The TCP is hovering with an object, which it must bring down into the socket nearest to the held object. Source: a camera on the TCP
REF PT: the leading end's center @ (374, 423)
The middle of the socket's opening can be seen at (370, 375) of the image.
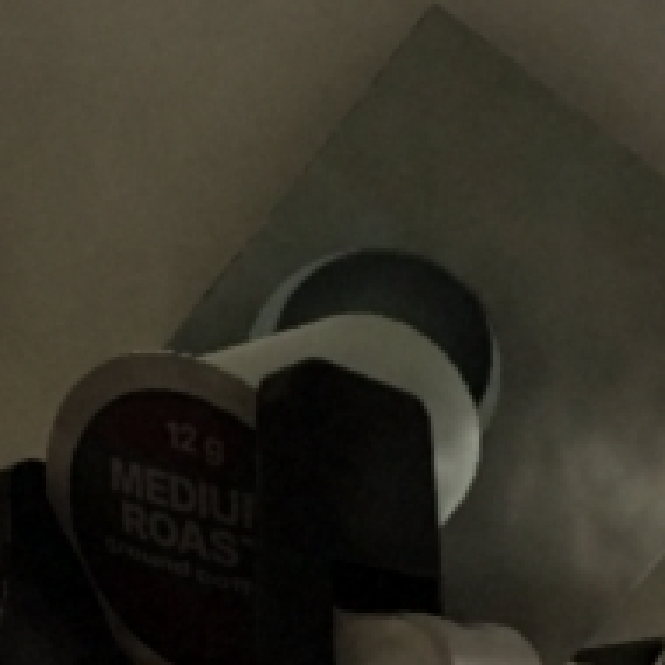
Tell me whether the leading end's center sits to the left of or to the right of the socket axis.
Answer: Right
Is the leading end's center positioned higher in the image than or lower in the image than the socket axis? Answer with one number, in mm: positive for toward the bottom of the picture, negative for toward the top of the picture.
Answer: 6.4
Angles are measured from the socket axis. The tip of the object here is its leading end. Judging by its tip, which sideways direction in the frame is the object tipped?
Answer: Right
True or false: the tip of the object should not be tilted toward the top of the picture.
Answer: True
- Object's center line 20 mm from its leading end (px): (303, 471)
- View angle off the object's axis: 36 degrees
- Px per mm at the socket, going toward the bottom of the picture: 6.1
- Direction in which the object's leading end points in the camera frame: [0.61, -0.10, 0.79]
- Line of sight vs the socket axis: 8 degrees
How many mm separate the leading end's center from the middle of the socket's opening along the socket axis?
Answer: Hard to tell from nearly end-on: about 0 to 16 mm. A side view would settle it.
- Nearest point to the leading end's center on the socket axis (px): (366, 382)
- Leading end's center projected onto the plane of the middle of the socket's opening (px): (378, 414)
